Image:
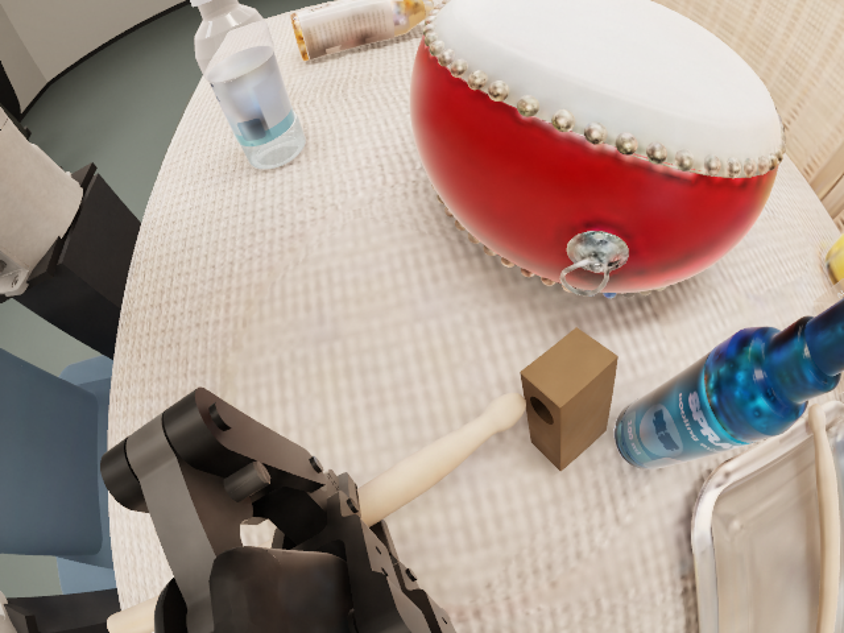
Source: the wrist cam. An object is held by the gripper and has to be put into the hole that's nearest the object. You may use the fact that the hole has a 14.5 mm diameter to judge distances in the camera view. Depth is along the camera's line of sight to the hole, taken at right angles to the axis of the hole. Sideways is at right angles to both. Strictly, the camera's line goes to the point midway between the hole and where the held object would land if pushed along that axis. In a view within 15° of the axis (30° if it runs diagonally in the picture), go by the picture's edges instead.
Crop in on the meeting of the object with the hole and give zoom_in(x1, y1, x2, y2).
zoom_in(410, 330, 570, 490)
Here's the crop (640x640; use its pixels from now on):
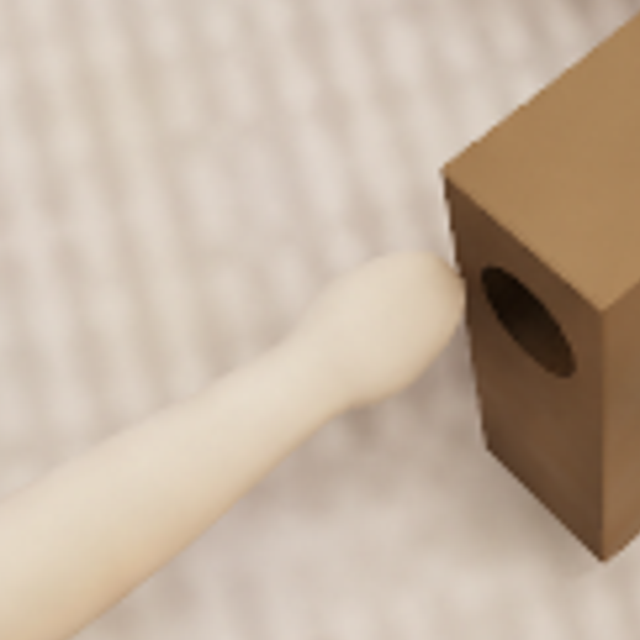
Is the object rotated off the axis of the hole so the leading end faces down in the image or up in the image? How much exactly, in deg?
0°
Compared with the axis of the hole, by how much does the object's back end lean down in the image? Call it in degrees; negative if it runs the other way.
0
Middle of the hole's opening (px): [527, 322]
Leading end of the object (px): [451, 271]
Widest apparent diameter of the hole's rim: 139 px
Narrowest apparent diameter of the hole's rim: 45 px
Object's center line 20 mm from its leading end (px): [298, 386]
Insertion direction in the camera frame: [0.82, -0.53, 0.21]
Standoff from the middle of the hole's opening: 2.5 mm
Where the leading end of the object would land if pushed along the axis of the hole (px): [470, 257]
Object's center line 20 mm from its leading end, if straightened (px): [298, 386]
